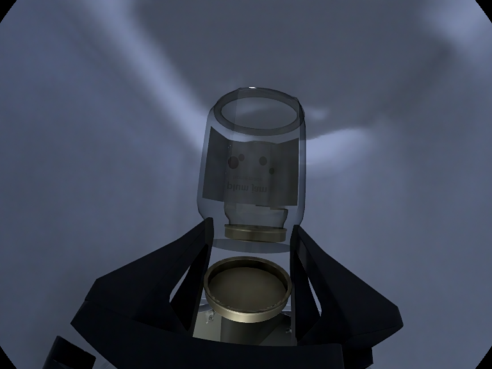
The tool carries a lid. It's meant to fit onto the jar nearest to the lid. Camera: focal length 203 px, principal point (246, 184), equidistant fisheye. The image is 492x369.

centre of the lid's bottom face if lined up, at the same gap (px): (246, 288)
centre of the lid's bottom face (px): (248, 279)

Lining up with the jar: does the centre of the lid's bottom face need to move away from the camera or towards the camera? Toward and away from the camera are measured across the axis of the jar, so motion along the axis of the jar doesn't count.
towards
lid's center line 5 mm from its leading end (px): (247, 286)
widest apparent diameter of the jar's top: 91 px
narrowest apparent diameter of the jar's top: 13 px
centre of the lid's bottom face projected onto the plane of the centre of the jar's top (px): (251, 241)
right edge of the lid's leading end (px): (292, 281)
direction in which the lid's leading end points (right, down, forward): [0.06, -0.97, -0.22]
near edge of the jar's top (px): (249, 252)

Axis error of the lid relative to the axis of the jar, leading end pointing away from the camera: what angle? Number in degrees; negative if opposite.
-21.7

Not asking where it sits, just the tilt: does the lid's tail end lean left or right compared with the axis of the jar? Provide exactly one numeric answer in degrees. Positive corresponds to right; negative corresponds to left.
-0.4
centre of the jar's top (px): (250, 244)
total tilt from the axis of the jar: 21.7 degrees
